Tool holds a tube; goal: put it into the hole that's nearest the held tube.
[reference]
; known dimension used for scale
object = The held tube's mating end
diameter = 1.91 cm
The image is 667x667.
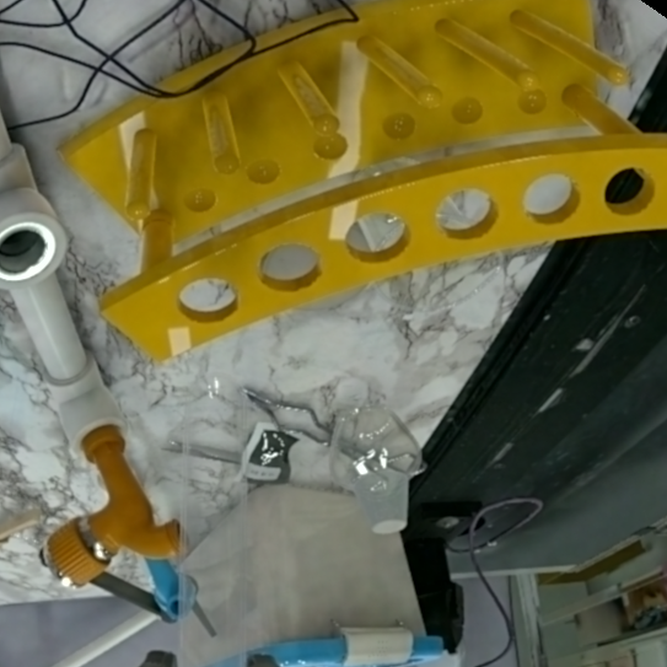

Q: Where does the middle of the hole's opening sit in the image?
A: (208, 302)
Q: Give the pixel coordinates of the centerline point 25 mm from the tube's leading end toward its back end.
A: (215, 446)
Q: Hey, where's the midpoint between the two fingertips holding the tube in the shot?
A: (211, 641)
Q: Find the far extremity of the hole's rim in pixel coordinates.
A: (210, 322)
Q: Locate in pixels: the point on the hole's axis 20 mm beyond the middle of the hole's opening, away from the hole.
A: (212, 339)
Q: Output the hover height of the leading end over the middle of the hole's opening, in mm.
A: 36.1
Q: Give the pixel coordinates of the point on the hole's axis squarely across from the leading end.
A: (215, 374)
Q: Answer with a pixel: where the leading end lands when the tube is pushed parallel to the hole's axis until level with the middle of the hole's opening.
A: (210, 302)
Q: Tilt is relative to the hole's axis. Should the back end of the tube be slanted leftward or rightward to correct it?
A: It should be slanted rightward.
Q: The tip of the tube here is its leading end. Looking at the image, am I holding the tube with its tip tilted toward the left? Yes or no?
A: No
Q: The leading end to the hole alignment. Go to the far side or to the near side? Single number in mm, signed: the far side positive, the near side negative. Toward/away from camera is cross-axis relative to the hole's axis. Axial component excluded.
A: -0.4
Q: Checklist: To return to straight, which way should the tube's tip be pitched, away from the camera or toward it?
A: The tip should be pitched 11.4° away from the camera.
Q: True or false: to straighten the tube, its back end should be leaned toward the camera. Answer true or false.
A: true
